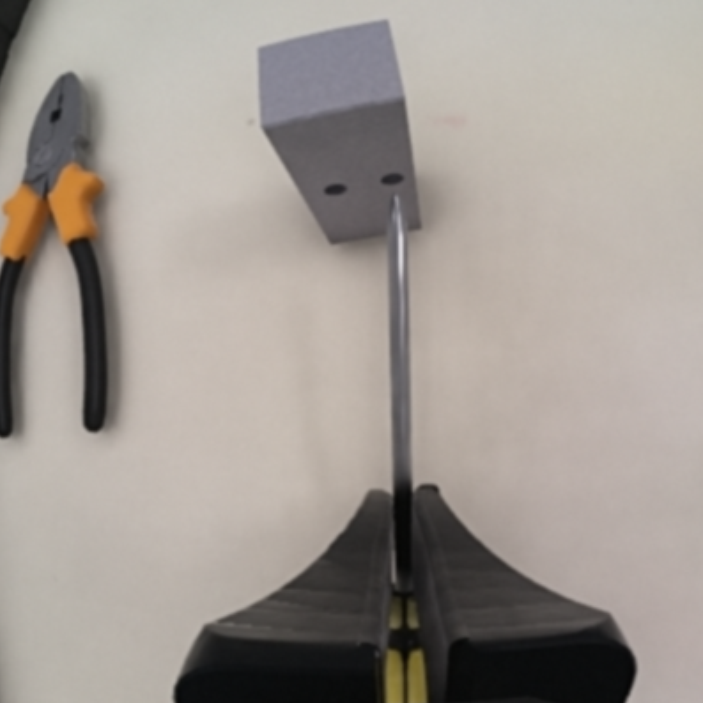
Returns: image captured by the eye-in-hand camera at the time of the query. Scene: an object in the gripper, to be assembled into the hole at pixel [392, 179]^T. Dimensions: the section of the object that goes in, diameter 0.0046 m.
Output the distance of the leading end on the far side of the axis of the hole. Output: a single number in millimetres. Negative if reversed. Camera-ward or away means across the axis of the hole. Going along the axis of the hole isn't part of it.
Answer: -9

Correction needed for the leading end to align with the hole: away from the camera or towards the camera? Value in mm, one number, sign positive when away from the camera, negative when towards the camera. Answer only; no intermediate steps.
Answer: +9

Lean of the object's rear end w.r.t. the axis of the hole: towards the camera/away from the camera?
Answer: away

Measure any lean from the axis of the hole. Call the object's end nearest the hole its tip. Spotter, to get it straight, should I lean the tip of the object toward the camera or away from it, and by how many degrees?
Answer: Away from the camera, 10°

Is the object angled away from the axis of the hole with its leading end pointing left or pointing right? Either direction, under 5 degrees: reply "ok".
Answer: right

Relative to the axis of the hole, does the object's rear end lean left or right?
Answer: left
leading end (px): [396, 193]
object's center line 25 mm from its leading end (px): [398, 299]
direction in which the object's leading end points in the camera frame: [-0.02, -0.99, -0.13]
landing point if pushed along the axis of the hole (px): [390, 160]
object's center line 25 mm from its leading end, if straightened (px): [412, 294]
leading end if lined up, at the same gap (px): [397, 211]
